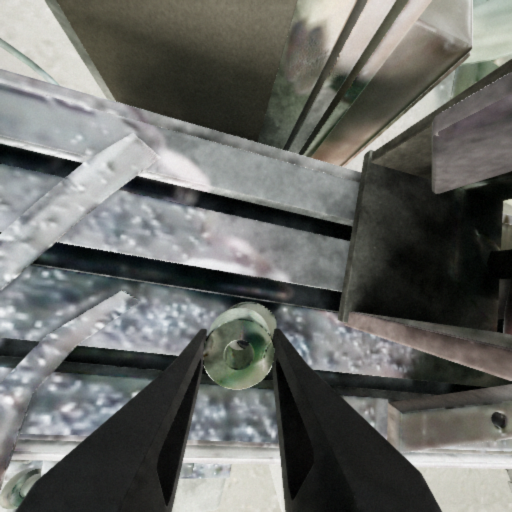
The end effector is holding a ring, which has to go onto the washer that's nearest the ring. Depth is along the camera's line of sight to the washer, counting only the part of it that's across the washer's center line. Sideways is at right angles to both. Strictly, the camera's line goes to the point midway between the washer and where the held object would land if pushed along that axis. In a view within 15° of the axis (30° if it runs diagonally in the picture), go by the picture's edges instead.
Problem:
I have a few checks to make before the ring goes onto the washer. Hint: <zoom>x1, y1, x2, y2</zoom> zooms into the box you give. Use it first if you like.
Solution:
<zoom>180, 280, 310, 410</zoom>
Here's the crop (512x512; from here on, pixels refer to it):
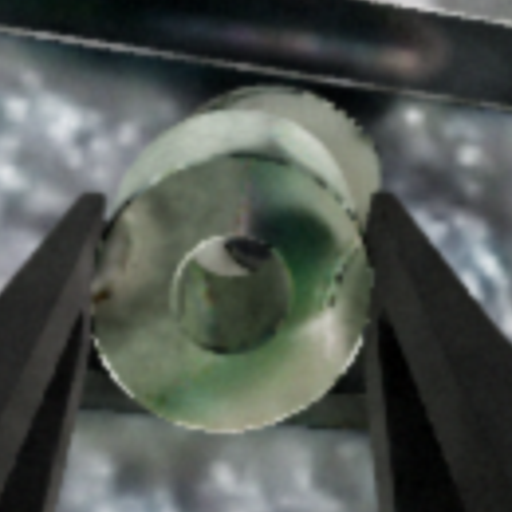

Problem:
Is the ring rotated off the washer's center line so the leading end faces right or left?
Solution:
Right

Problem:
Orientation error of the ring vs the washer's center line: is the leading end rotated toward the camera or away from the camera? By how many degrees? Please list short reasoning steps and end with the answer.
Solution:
Leading end at (233, 227)
20 mm back along its center line: (232, 292)
If it were straight, that would be at (247, 270)
The difference has a component of 13.8 px away from the camera
At about 7.16 px/mm, that's 13.8 / 7.16 = 1.9 mm
Its tail end leans asin(1.9 / 20) = 5° that way, so its leading end points toward the camera
Final answer: Toward, 5 degrees

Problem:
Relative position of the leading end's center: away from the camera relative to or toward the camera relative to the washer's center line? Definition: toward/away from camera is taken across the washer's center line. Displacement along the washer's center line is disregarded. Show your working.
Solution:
Leading end at (233, 227), washer at (272, 221)
Gap along the axis ≈ 8.8 mm
Pushed straight on, it lands at (228, 212)
Its miss has a component of 27.3 px toward the camera
Scale that way ≈ 5.64 px/mm
Offset = 27.3 / 5.64 = 4.8 mm
Final answer: Toward

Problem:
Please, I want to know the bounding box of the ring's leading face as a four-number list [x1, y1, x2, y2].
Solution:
[110, 108, 353, 344]

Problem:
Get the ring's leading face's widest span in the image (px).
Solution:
245 px

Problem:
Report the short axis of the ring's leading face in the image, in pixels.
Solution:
232 px

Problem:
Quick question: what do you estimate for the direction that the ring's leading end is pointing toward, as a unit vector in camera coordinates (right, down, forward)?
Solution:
[-0.08, -0.04, 1.00]
